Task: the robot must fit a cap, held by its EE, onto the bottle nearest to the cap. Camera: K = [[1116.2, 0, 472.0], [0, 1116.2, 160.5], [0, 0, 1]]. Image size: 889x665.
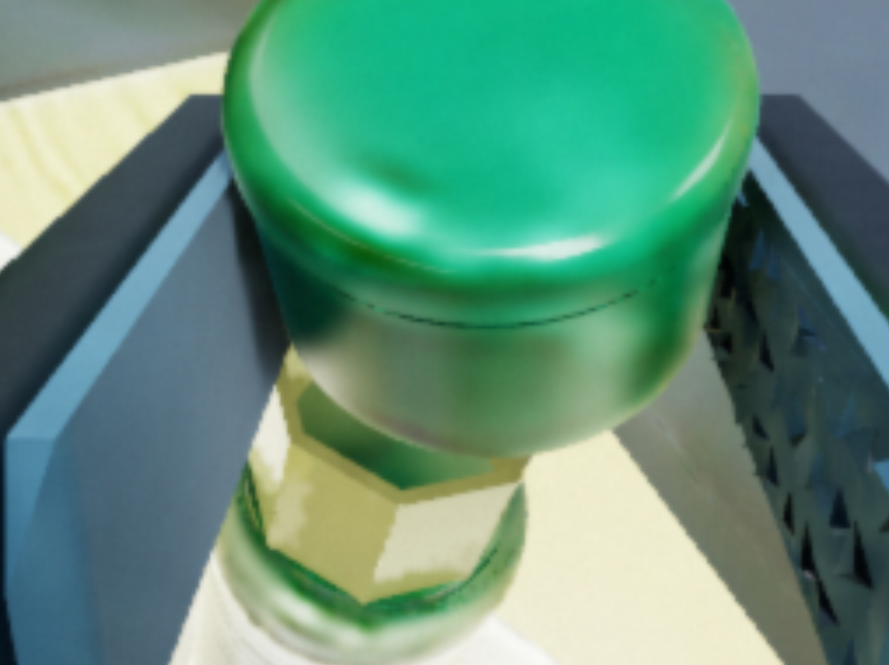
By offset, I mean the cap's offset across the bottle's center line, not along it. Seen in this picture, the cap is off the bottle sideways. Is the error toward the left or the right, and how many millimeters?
Toward the right, 3.3 mm

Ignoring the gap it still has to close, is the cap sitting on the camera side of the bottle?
Yes

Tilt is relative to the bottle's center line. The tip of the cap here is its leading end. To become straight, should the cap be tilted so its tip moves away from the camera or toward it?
It should be tilted so its tip moves toward the camera.

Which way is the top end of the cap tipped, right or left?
It's tipped left.
